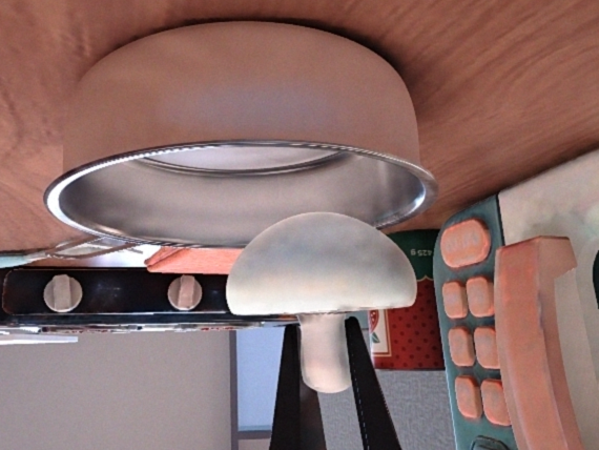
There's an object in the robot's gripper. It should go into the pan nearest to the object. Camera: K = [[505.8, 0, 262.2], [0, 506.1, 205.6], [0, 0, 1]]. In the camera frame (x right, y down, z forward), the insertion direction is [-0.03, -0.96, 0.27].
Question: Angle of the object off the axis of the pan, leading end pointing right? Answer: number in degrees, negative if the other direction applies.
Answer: -1
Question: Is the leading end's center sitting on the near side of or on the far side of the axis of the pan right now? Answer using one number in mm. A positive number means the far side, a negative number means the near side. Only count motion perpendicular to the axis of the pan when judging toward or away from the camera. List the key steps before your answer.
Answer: Leading end at [314, 213], pan at [244, 214]
Gap along the axis ≈ 2.3 mm
Pushed straight in, it lands at [313, 204]
Its miss has a component of 7.5 px to the near side
Scale that way ≈ 0.99 px/mm
Offset = 7.5 / 0.99 = 7.6 mm
Answer: -7.6
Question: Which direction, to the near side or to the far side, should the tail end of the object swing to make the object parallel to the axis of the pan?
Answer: near side
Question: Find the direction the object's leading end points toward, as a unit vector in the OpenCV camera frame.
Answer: [-0.05, -0.98, 0.18]
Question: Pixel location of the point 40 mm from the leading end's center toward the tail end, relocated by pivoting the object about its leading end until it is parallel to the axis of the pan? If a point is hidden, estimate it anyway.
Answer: [324, 381]
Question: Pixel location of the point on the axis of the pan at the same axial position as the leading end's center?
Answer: [244, 223]
